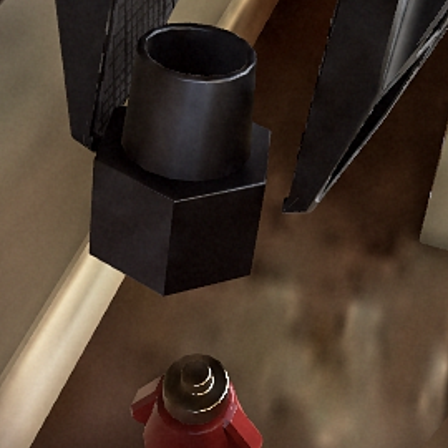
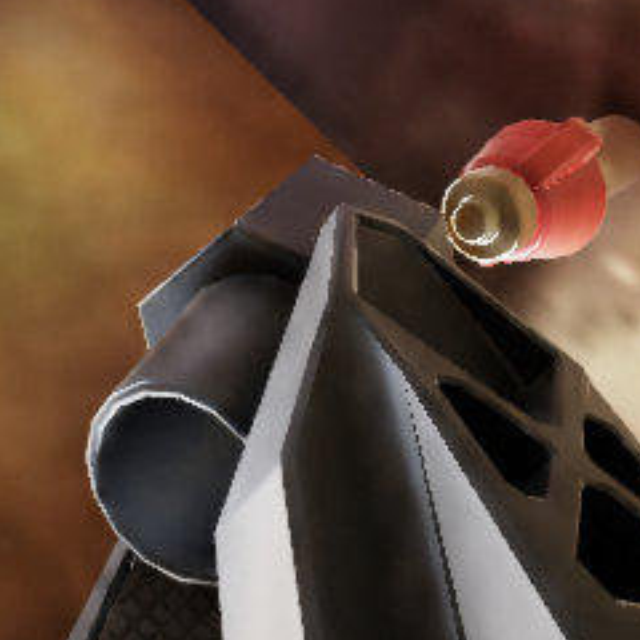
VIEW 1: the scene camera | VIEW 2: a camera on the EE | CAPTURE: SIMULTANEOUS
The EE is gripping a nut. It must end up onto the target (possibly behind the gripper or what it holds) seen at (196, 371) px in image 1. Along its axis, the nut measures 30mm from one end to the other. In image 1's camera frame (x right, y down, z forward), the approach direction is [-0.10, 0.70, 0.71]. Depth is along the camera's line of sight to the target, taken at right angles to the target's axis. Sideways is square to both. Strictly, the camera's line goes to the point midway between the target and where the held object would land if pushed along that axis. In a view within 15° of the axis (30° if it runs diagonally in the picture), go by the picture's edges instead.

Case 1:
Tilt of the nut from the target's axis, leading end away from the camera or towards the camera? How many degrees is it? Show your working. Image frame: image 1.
If it were straight, the nut would be seen about 38° from end-on
It's seen about 51° from end-on
Its back end leans 51 - 38 = 13° away from the camera, so its leading end points towards the camera
=> towards, 13°
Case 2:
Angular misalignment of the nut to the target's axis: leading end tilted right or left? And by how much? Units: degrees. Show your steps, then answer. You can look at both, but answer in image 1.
Leading end at (176, 237)
30 mm back along its center line: (197, 48)
If it were straight, that would be at (172, 79)
The difference has a component of 25.0 px right
At about 8.41 px/mm, that's 25.0 / 8.41 = 3.0 mm
Its back end leans asin(3.0 / 30) = 6° that way, so its leading end points left
=> left, 6°
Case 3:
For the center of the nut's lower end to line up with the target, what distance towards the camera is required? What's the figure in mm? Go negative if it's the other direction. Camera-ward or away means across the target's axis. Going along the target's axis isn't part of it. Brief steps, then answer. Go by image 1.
Image 1: leading end at (176, 237), target at (196, 371)
Image 2: leading end at (346, 285), target at (468, 224)
Let g be the gap along the axis, d the offset away from image 1's camera, and s the offset to the right in image 1
s ≈ -2.8 mm
In image 1 it looks 18.4 mm out along the axis: 0.5 g + 0.87 d + 0.02 s = 18.4
In image 2 it looks 12.3 mm out along the axis: 0.5 g - 0.62 d + 0.6 s = 12.3
Solving: g = 31.7 mm, d = 3.0 mm
=> 3.0
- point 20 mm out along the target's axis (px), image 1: (196, 301)
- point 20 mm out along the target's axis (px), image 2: (380, 268)
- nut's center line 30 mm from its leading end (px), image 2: (179, 487)
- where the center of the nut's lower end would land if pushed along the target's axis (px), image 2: (495, 210)
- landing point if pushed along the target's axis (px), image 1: (178, 357)
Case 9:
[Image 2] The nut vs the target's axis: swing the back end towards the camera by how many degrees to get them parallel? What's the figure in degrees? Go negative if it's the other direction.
-5
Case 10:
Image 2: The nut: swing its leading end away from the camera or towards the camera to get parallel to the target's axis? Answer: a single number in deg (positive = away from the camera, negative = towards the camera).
-5
